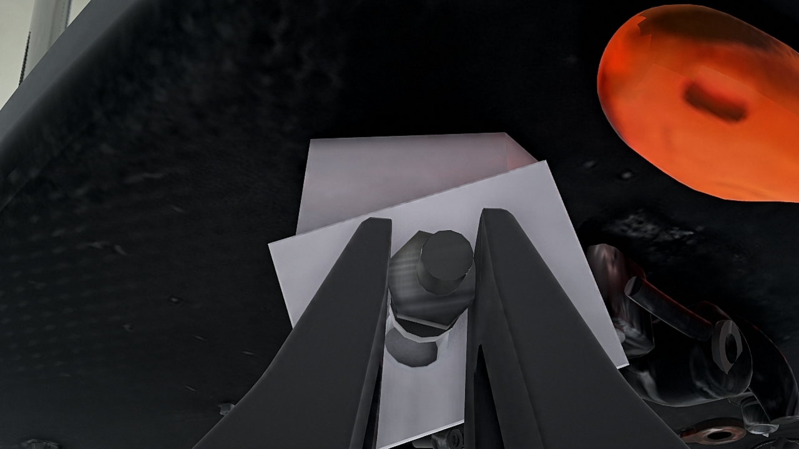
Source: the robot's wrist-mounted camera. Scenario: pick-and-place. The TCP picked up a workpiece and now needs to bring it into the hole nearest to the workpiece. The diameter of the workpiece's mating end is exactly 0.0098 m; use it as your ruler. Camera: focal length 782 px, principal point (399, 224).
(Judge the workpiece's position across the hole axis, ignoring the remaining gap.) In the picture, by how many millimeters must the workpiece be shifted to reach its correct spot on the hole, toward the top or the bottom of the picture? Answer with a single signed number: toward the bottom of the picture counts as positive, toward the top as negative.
+1.6 mm
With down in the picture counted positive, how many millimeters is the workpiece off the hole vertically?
-1.6 mm
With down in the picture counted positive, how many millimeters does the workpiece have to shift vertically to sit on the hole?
1.6 mm
